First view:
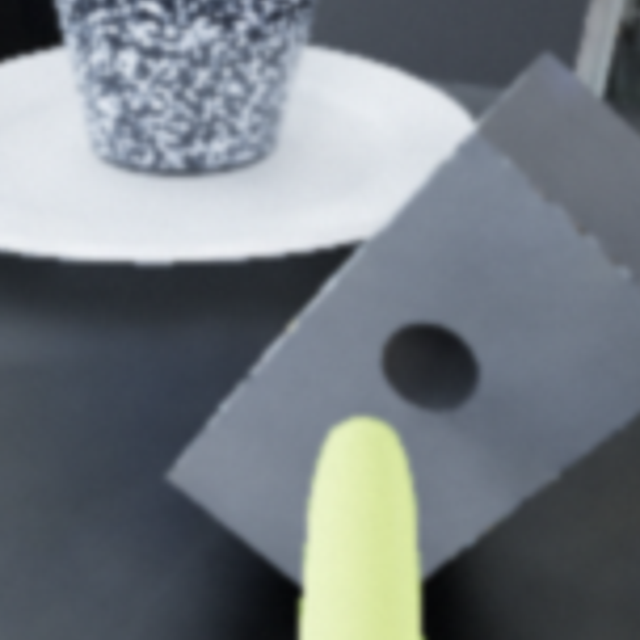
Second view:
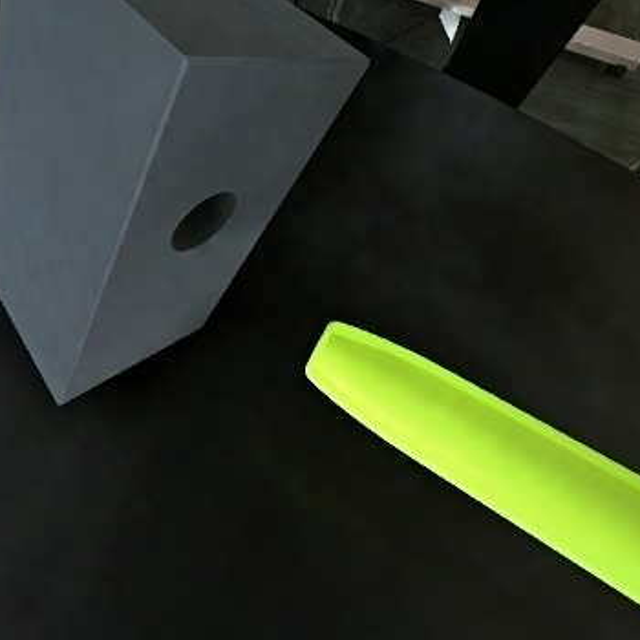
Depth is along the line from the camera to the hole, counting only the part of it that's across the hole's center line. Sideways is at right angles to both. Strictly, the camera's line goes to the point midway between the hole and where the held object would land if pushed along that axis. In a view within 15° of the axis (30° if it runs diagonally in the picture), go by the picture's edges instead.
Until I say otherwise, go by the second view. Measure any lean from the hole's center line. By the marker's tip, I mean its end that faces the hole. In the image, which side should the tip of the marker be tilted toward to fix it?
Right
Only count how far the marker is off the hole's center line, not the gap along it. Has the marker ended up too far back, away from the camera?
No
